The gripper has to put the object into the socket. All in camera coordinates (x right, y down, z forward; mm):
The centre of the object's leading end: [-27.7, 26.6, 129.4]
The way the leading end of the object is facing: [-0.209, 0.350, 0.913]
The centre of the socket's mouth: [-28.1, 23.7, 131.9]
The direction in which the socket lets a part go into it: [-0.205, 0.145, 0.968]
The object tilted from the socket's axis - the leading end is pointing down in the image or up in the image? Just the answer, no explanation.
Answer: Down
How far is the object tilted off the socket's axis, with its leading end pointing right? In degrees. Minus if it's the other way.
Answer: -1
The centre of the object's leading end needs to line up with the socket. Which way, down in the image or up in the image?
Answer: Up
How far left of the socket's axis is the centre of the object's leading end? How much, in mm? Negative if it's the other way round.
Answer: 0.0
